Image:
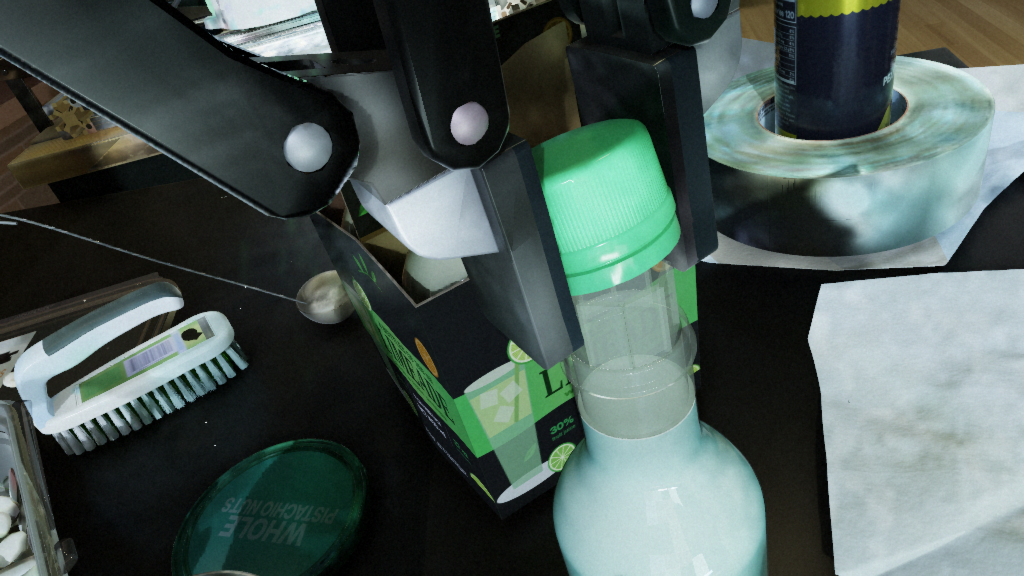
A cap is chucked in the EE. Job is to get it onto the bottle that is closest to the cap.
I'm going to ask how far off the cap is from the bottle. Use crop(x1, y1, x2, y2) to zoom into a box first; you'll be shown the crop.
crop(500, 70, 840, 410)
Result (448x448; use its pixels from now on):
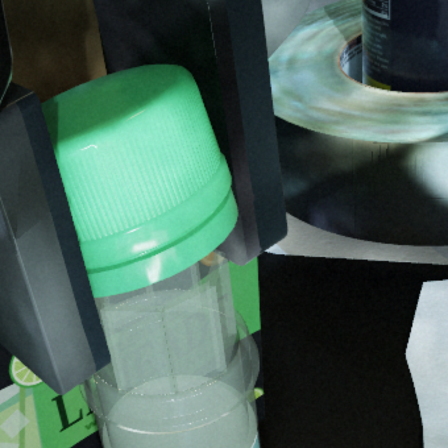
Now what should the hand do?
Swing the cap's top 10° right and 10° towards the camera, pivoting on its bottom. Move the cap 6 mm away from the camera. Then guide it straight on.
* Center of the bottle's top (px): [148, 265]
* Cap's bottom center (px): [138, 242]
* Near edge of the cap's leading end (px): [143, 288]
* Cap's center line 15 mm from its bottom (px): [95, 133]
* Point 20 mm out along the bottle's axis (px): [124, 132]
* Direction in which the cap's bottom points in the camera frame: [0.39, 0.83, 0.39]
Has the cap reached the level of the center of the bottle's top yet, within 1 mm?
No
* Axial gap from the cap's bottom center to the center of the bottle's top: 8 mm
